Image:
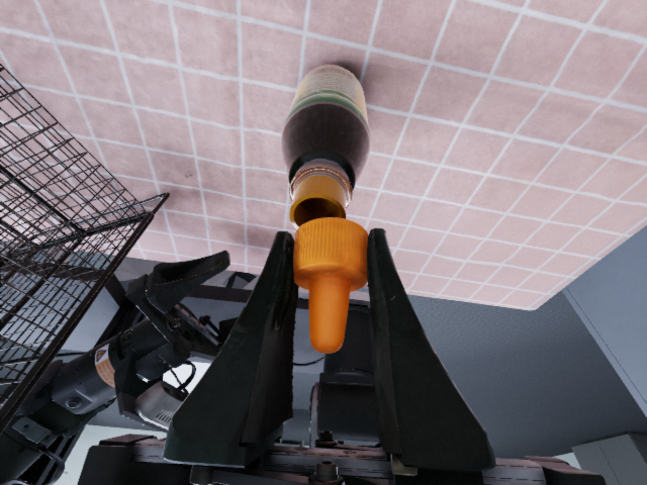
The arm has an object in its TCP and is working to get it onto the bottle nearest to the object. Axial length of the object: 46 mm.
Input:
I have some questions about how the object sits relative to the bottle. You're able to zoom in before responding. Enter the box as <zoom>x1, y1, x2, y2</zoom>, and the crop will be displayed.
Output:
<zoom>190, 140, 460, 410</zoom>
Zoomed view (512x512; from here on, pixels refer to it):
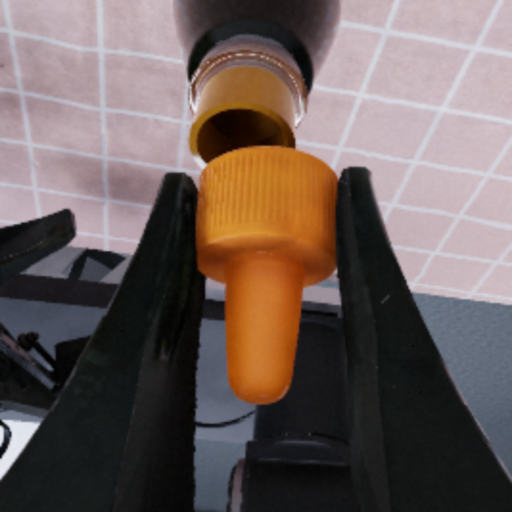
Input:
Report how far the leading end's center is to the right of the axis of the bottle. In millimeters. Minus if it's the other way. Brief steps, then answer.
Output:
Leading end at x=268, y=185, bottle at x=242, y=146
Gap along the axis ≈ 10.9 mm
Pushed straight on, it lands at x=270, y=154
Its miss has a component of 28.8 px to the right
Scale that way ≈ 4.21 px/mm
Offset = 28.8 / 4.21 = 6.8 mm
So: 6.8
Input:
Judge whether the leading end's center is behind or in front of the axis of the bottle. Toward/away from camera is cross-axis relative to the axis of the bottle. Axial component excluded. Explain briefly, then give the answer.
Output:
Leading end at x=268, y=185, bottle at x=242, y=146
Gap along the axis ≈ 10.9 mm
Pushed straight on, it lands at x=270, y=154
Its miss has a component of 5.6 px away from the viewer
Scale that way ≈ 3.23 px/mm
Offset = 5.6 / 3.23 = 1.7 mm
So: behind
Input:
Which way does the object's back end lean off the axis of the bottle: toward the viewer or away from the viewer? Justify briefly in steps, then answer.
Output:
If it were straight, the object would be seen about 44° from end-on
It's seen about 58° from end-on
Its back end leans 58 - 44 = 14° away from the viewer, so its leading end points toward the viewer
So: away
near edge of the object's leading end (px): x=274, y=144
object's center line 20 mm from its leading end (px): x=265, y=269
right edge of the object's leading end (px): x=338, y=189
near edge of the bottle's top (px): x=244, y=101
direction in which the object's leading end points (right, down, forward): [0.04, -0.86, 0.51]
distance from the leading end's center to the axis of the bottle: 7.0 mm
